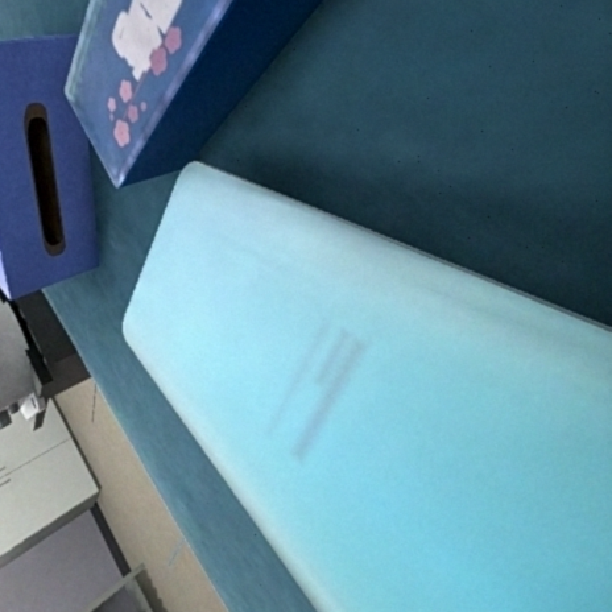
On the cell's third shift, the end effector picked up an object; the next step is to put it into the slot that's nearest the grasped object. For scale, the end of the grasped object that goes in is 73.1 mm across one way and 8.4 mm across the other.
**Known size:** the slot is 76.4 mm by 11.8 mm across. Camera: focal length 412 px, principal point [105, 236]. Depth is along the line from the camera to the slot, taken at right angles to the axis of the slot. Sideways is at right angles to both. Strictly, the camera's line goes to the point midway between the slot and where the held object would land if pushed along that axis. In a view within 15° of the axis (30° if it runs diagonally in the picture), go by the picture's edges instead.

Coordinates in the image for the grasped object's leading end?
[153, 251]

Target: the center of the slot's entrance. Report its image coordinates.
[45, 186]

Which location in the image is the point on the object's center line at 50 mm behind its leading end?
[242, 325]

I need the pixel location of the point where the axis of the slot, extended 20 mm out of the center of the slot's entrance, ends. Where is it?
[61, 195]

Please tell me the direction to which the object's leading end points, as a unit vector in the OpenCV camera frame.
[-0.38, -0.37, 0.84]

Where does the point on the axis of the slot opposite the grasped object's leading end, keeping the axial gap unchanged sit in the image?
[156, 252]

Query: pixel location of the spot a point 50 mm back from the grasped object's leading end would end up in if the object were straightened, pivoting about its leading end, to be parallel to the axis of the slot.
[263, 317]

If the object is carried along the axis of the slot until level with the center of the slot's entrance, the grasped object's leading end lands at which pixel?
[43, 184]

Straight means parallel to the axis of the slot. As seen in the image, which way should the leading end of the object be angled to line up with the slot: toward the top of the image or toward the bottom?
bottom

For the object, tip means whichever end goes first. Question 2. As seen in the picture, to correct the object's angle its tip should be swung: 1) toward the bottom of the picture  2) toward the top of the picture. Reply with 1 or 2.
1

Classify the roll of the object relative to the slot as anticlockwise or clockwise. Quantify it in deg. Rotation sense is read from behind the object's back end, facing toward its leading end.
Clockwise, 25°

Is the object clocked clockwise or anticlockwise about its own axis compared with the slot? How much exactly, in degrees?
Clockwise, 25°

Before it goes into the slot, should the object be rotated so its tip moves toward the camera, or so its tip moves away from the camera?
It should be rotated so its tip moves toward the camera.

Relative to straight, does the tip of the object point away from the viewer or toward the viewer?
away

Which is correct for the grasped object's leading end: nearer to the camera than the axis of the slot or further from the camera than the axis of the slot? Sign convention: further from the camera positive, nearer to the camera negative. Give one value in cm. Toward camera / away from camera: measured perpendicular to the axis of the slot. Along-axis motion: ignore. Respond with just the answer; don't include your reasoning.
-0.16

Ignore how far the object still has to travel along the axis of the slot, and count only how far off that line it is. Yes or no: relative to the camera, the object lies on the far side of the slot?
No
